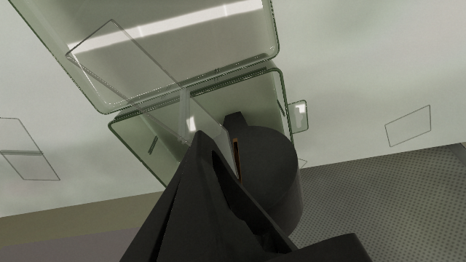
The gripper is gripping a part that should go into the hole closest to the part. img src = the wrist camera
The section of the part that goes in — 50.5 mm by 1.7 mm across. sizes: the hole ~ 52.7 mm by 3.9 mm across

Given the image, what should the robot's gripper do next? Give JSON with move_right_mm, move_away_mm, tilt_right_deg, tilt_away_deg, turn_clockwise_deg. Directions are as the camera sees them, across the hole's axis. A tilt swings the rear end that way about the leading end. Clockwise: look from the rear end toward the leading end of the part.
{"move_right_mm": 0.2, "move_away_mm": -0.1, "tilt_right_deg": 17, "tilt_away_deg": 5, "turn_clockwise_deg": 4}
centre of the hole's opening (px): (237, 162)
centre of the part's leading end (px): (232, 152)
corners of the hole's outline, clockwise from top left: (233, 142), (237, 141), (242, 188), (237, 189)
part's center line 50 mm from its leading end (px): (189, 115)
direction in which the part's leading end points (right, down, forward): [0.54, 0.54, 0.65]
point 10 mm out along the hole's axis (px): (233, 154)
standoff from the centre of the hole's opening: 12 mm
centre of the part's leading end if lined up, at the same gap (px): (232, 152)
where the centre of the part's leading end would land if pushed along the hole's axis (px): (236, 162)
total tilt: 18 degrees
